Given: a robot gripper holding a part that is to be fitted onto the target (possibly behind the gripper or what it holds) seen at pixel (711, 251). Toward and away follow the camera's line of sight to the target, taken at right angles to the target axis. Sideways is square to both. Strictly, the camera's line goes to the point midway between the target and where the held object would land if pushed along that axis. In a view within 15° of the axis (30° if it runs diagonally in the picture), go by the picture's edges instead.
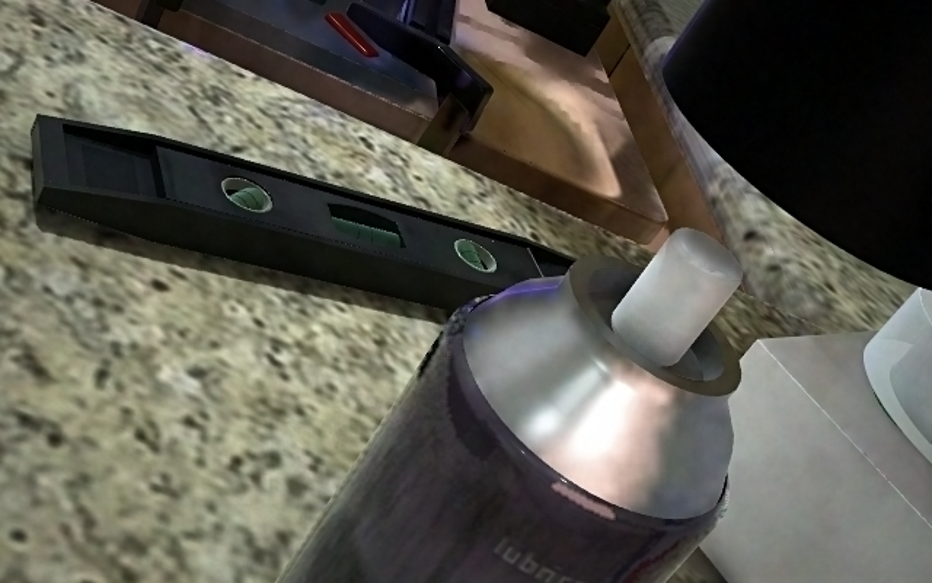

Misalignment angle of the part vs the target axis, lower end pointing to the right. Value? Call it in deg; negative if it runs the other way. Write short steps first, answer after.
Lower end at (820, 166)
20 mm back along its center line: (918, 43)
If it were straight, that would be at (918, 43)
The difference has a component of 0.7 px to the left
At about 7.99 px/mm, that's 0.7 / 7.99 = 0.1 mm
Its top leans asin(0.1 / 20) = 0° that way
=> 0
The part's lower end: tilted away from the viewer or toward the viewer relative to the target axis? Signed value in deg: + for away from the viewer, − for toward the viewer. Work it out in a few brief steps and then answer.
If it were straight, the part would be seen about 75° from end-on
It's seen about 75° from end-on
Its top leans 75 - 75 = 0°
=> 0
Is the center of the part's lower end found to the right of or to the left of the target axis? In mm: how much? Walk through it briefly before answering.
Lower end at (820, 166), target at (711, 251)
Gap along the axis ≈ 18.6 mm
Pushed straight on, it lands at (739, 268)
Its miss has a component of 32.6 px to the right
Scale that way ≈ 7.13 px/mm
Offset = 32.6 / 7.13 = 4.6 mm
=> right, 4.6 mm
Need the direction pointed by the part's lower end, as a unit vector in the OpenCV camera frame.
[-0.48, 0.73, 0.48]
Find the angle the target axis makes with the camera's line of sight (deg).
70°
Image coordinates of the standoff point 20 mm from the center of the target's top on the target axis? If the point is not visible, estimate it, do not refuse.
(798, 139)
